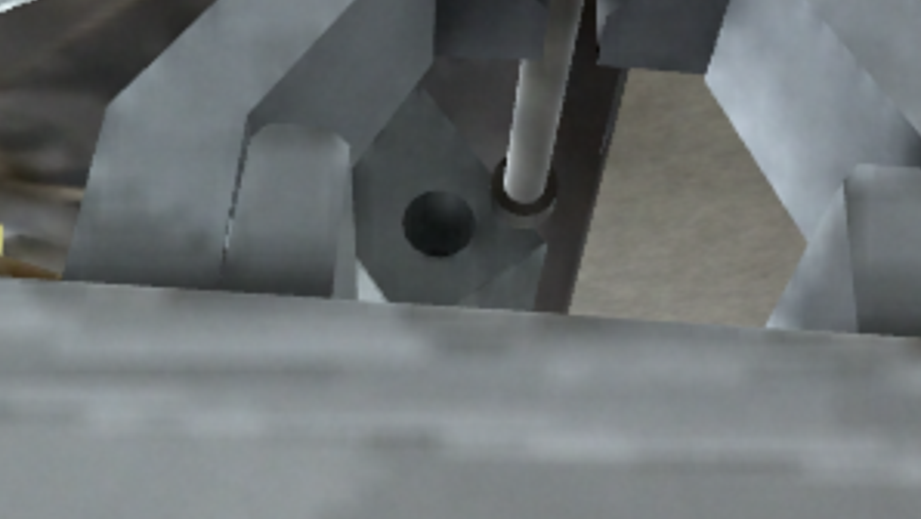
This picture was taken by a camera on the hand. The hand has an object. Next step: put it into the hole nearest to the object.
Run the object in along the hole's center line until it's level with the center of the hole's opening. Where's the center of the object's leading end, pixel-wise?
(519, 210)
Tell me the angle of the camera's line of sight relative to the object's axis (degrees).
21°
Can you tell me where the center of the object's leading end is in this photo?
(522, 196)
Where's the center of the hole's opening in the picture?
(438, 223)
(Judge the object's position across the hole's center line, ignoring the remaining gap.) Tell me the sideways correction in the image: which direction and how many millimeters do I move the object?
Left, 9 mm
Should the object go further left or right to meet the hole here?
left
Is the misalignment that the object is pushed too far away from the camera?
Yes
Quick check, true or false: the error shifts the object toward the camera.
False
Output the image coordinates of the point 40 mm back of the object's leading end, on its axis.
(549, 44)
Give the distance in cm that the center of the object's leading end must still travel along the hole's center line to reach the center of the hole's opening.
0.3 cm
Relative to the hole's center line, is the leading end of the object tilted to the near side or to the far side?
Far side
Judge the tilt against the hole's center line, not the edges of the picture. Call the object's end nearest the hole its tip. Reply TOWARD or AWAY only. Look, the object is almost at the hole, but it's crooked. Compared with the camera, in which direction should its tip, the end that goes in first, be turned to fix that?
TOWARD
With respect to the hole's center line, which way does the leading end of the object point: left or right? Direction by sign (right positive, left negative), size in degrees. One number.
+1
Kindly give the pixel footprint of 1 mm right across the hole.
8.3
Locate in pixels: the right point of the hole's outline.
(475, 228)
